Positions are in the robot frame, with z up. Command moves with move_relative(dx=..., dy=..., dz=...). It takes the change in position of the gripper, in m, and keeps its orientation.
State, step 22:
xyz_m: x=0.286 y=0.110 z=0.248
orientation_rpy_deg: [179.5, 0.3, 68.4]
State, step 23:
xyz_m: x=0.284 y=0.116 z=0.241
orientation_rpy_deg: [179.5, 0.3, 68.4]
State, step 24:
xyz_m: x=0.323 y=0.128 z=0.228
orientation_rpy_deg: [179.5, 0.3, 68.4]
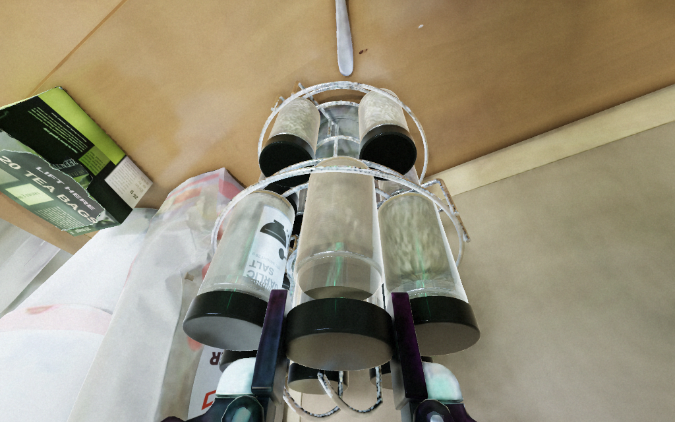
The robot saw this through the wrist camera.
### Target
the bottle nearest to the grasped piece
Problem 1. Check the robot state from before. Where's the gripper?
x=0.323 y=0.128 z=0.228
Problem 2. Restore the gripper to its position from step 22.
move_relative(dx=-0.037, dy=-0.018, dz=0.020)
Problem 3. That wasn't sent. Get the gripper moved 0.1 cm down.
move_relative(dx=0.000, dy=0.000, dz=-0.001)
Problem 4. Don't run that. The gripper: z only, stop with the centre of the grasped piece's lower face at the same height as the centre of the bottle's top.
move_relative(dx=0.000, dy=0.000, dz=-0.017)
